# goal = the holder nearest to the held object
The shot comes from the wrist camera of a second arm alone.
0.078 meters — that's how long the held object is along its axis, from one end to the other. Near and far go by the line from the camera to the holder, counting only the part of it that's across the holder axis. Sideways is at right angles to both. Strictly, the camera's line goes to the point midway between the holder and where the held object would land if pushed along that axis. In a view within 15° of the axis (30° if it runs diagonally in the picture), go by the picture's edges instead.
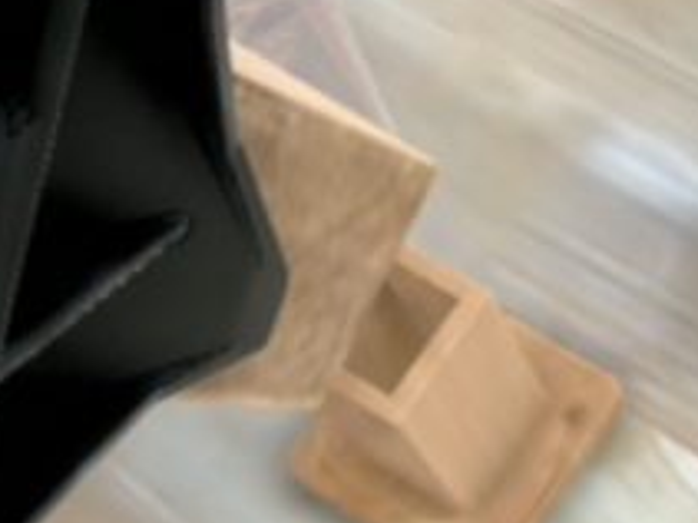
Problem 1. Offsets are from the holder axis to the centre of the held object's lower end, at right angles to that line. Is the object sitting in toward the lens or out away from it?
in
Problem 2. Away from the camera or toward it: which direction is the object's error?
Toward the camera.
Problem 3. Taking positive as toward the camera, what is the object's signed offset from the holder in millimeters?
+1.1 mm
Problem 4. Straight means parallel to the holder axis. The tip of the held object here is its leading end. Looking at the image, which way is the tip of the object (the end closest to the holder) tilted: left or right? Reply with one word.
right
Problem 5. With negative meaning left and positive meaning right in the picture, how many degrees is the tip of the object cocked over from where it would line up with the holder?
19°
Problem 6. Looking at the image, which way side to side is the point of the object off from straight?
Right
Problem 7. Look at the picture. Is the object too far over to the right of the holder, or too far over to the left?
left
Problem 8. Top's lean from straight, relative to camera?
11° toward the camera.
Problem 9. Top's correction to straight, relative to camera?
11° away from the camera.
